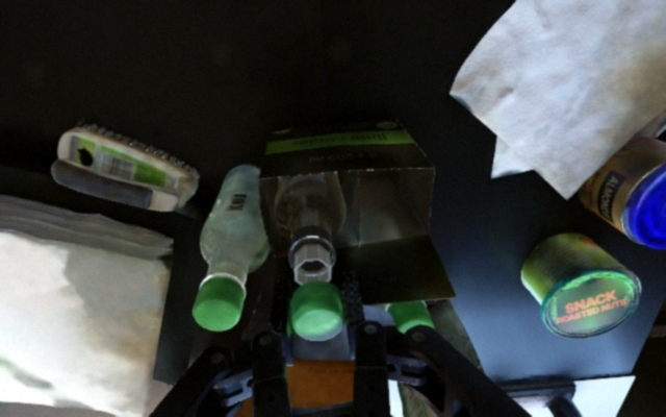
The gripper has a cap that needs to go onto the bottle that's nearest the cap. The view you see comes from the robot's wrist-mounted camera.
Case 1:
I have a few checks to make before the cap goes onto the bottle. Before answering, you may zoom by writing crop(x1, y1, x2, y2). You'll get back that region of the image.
crop(250, 240, 360, 350)
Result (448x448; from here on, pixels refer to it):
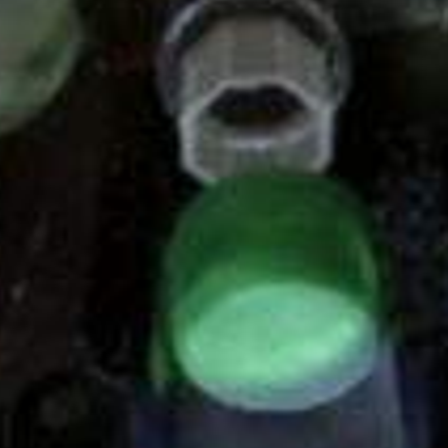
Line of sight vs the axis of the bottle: 37.5 degrees
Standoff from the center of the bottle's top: 8.6 mm
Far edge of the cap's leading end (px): [278, 308]
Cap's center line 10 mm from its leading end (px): [278, 301]

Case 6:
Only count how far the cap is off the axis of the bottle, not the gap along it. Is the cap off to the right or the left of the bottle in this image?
The right

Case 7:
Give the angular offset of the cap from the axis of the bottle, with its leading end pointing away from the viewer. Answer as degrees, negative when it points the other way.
-5.7
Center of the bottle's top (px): [256, 139]
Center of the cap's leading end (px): [274, 239]
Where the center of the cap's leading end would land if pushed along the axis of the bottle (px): [271, 195]

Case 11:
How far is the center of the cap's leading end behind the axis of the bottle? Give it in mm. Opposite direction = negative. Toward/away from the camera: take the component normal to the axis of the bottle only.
9.2
